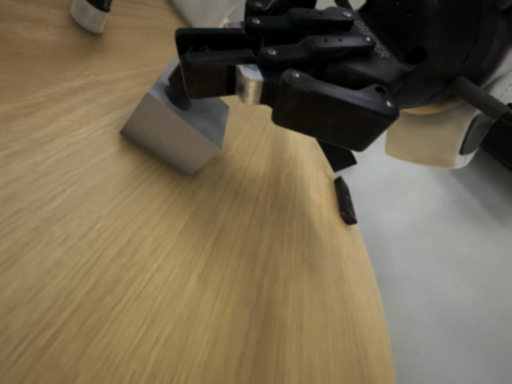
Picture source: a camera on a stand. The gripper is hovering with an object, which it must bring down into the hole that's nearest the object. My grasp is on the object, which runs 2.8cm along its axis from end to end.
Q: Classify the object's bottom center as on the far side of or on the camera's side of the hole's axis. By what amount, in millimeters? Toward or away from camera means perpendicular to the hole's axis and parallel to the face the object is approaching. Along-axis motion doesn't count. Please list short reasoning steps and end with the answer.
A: Bottom at [180, 88], hole at [179, 98]
Gap along the axis ≈ 7.3 mm
Pushed straight in, it lands at [173, 96]
Its miss has a component of 2.4 px towards the camera
Scale that way ≈ 0.84 px/mm
Offset = 2.4 / 0.84 = 2.9 mm
Answer: camera's side, 2.9 mm
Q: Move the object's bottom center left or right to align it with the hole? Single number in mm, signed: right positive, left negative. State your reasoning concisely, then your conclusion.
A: Bottom at [180, 88], hole at [179, 98]
Gap along the axis ≈ 7.3 mm
Pushed straight in, it lands at [173, 96]
Its miss has a component of 5.4 px left
Scale that way ≈ 1.87 px/mm
Offset = 5.4 / 1.87 = 2.9 mm
Answer: +2.9
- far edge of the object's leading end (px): [183, 84]
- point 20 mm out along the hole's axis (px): [197, 75]
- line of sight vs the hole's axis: 58 degrees
